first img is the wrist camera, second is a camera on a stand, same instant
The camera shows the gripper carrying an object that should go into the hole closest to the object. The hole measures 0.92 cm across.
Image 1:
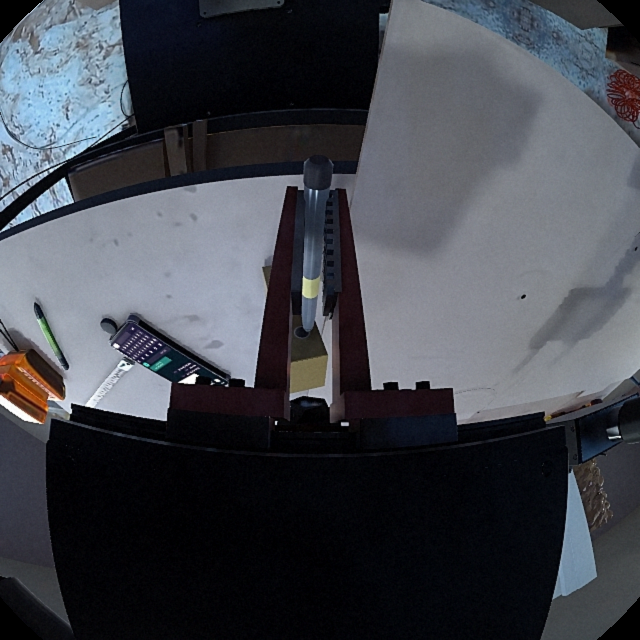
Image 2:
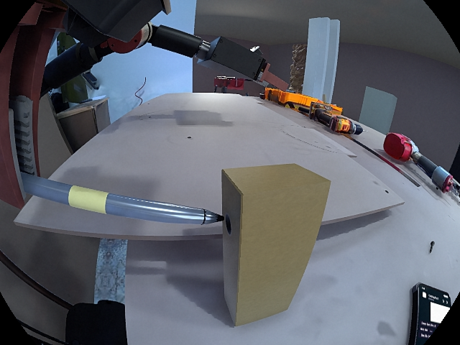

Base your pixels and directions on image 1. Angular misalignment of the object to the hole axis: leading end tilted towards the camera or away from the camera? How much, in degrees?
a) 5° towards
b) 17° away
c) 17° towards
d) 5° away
b
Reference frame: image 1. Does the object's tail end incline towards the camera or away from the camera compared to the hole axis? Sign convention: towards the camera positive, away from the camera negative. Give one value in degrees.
+17
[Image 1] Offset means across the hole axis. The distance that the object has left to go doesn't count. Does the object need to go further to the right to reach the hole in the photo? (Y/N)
N
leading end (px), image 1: (307, 331)
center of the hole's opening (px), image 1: (302, 332)
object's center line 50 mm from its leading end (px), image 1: (310, 292)
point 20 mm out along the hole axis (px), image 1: (302, 311)
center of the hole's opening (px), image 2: (228, 224)
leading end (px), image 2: (223, 218)
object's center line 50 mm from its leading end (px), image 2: (110, 204)
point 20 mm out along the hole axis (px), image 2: (183, 230)
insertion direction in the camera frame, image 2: [0.96, -0.08, 0.26]
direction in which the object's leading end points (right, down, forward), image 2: [0.90, 0.17, 0.40]
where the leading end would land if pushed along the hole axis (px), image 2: (226, 218)
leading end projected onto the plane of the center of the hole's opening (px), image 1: (307, 332)
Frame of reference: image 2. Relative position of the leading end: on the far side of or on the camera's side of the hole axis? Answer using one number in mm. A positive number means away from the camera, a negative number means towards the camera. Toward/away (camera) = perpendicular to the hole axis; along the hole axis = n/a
+2.5
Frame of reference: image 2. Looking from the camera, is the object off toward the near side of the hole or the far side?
Far side
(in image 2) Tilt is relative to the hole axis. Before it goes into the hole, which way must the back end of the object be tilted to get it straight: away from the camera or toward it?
The back end must be tilted 13° away from the camera.
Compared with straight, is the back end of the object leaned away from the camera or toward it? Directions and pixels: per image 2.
Toward the camera
